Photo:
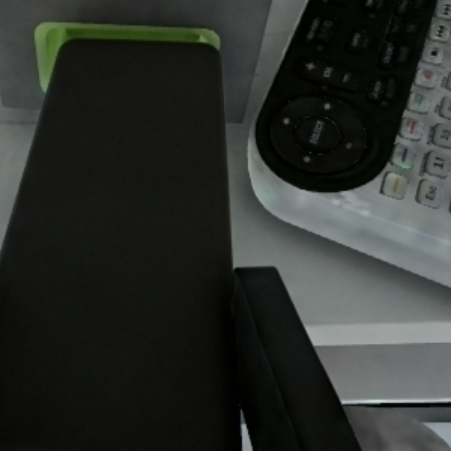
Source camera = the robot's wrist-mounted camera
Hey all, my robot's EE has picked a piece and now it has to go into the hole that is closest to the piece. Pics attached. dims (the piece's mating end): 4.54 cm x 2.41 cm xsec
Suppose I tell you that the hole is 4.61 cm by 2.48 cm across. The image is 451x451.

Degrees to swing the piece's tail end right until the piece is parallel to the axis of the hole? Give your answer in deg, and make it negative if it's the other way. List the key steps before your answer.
Leading end at (138, 68)
50 mm back along its center line: (123, 201)
If it were straight, that would be at (122, 203)
The difference has a component of 0.4 px right
At about 4.33 px/mm, that's 0.4 / 4.33 = 0.1 mm
Its tail end leans asin(0.1 / 50) = 0° that way
So: 0
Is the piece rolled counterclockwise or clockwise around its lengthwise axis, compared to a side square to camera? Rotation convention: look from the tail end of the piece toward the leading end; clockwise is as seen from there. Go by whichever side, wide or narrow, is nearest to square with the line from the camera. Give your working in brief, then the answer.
Across its leading end, its midline runs from (69, 65) to (210, 71)
Square to the camera, that would run from (69, 61) to (210, 75)
So it's rolled about 3° counterclockwise
So: Counterclockwise
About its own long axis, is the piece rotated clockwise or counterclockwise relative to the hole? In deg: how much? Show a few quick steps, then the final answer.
Across its leading end, its midline runs from (69, 65) to (210, 71)
Matched to the hole, that would run from (69, 64) to (210, 72)
So it's rolled about 0°
So: 0 degrees
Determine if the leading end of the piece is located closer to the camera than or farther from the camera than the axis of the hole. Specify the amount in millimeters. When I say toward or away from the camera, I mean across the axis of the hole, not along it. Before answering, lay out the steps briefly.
Leading end at (138, 68), hole at (124, 65)
Gap along the axis ≈ 1.0 mm
Pushed straight in, it lands at (139, 66)
Its miss has a component of 0.9 px closer to the camera
Scale that way ≈ 2.68 px/mm
Offset = 0.9 / 2.68 = 0.3 mm
So: 0.3 mm closer
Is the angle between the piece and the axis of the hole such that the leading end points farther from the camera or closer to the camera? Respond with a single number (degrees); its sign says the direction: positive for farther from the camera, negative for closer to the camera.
1
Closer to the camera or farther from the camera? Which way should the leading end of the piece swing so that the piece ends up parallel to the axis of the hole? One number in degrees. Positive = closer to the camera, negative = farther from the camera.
1
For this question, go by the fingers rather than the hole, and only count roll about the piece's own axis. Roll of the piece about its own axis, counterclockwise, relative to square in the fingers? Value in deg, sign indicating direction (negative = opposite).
-1
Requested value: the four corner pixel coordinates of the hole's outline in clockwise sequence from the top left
(44, 26), (209, 34), (199, 101), (50, 92)
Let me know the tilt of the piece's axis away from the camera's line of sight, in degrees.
38
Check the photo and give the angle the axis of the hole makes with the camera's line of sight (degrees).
39
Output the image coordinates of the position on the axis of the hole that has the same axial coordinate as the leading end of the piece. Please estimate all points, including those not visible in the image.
(123, 67)
